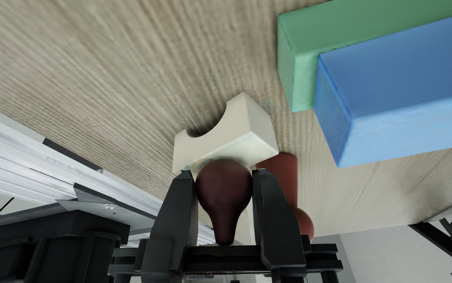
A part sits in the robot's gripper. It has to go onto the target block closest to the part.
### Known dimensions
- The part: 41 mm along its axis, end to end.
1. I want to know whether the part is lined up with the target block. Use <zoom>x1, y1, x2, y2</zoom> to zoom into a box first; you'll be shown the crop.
<zoom>90, 63, 310, 283</zoom>
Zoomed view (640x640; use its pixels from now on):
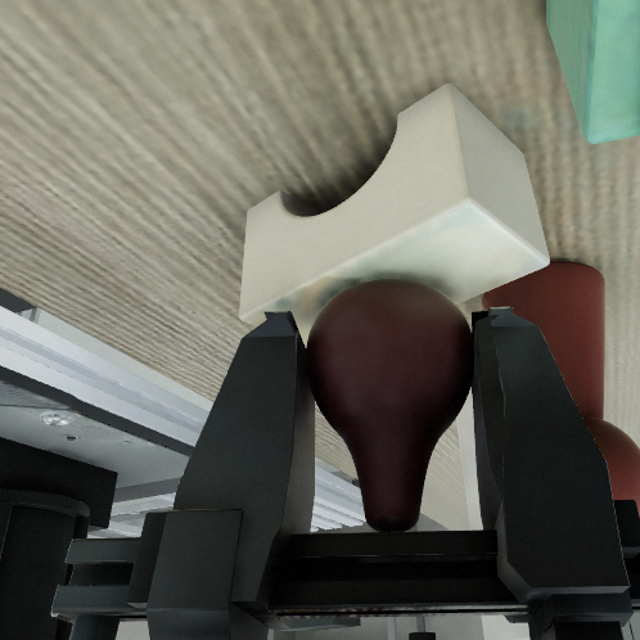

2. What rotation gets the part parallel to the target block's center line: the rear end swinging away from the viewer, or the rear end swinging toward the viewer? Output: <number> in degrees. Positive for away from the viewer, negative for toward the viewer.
7

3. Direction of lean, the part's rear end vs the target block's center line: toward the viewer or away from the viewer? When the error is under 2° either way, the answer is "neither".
toward

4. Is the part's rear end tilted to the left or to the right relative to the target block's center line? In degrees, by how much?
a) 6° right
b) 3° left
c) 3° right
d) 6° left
b

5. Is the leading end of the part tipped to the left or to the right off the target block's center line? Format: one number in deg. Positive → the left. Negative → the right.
-3

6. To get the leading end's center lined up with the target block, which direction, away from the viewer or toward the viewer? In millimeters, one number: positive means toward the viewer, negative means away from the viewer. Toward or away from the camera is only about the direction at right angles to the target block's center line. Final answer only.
3
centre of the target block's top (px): (388, 294)
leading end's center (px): (390, 318)
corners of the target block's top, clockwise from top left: (235, 321), (470, 200), (554, 266), (333, 358)
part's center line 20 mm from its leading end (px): (391, 410)
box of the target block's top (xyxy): [235, 200, 554, 358]
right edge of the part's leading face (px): (461, 316)
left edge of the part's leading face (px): (318, 321)
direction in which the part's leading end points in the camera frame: [-0.01, -0.75, 0.66]
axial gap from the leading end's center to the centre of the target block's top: 4 mm
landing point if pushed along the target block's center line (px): (388, 301)
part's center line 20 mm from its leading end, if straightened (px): (397, 415)
